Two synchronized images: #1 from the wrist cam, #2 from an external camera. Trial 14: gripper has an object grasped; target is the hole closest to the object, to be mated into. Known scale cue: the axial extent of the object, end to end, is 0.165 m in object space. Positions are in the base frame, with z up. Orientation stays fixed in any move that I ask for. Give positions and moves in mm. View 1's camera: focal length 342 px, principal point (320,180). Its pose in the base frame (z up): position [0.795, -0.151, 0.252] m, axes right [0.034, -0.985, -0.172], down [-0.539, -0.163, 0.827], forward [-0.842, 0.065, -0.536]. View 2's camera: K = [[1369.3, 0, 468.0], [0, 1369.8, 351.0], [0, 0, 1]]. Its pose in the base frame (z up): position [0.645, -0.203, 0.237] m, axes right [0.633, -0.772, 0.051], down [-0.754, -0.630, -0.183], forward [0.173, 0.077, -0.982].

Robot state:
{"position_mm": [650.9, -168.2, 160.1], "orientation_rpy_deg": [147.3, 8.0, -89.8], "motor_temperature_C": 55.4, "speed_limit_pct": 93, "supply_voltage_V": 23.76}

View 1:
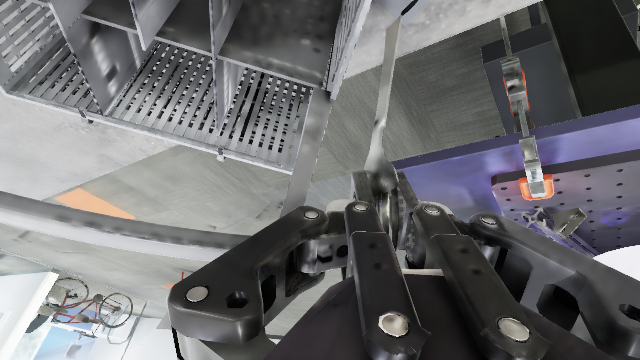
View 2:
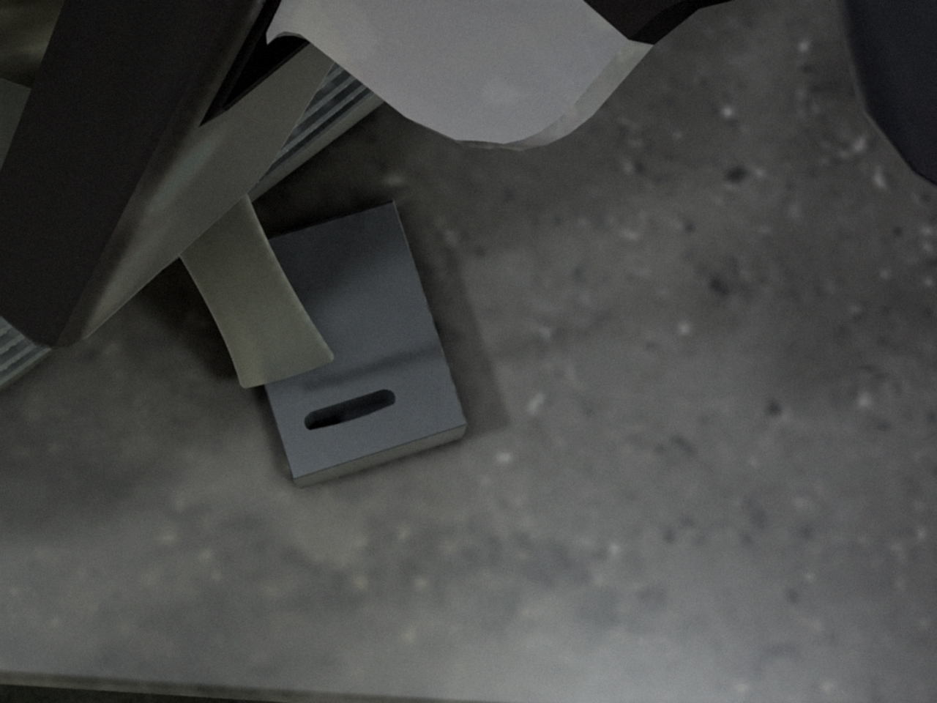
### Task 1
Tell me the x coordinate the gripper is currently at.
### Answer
650.9 mm
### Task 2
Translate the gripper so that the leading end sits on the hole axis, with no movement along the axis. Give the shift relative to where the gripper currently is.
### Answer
[2.8, -9.0, 0.0]
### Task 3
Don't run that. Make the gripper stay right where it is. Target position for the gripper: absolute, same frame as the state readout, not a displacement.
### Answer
[650.9, -168.2, 160.1]
